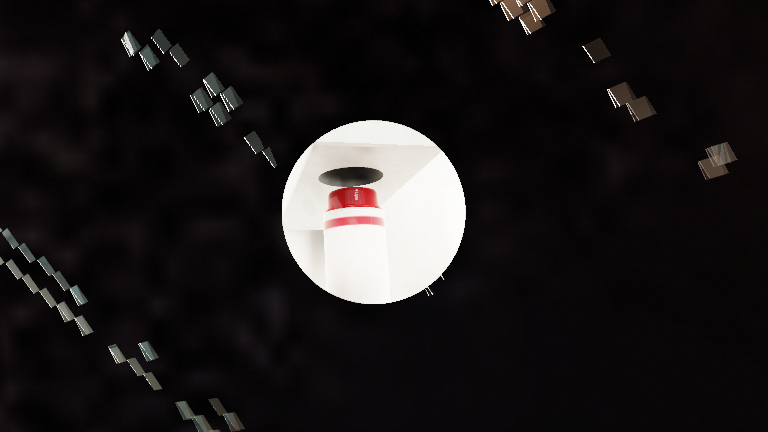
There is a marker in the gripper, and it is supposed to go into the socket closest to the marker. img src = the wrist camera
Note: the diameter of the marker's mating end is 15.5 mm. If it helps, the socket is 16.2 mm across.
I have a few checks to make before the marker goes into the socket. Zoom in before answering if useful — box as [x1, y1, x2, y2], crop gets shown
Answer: [250, 130, 460, 340]
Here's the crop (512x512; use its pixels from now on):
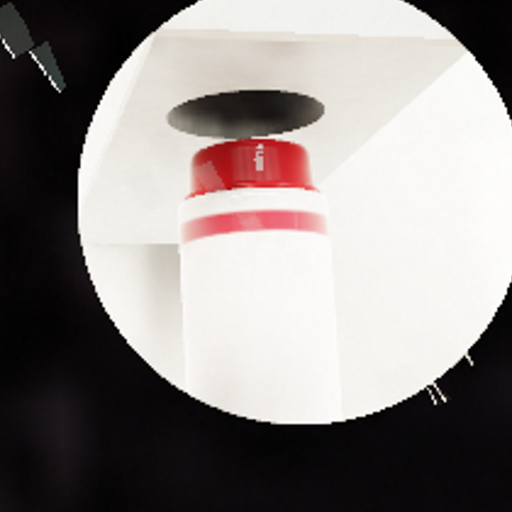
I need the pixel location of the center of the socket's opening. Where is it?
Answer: (246, 115)
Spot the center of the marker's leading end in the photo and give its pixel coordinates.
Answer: (250, 151)
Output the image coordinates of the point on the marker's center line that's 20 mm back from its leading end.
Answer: (261, 343)
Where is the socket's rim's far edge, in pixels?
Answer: (247, 138)
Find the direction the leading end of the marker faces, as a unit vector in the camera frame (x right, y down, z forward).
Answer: [-0.07, -0.98, 0.20]
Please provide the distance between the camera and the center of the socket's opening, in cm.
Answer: 12.2 cm
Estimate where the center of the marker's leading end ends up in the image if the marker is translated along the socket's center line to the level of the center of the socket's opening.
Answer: (248, 125)
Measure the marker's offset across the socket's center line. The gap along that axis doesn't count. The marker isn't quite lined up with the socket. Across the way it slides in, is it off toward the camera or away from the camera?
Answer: away
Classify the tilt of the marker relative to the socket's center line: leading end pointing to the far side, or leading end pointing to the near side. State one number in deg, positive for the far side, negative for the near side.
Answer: -1.2
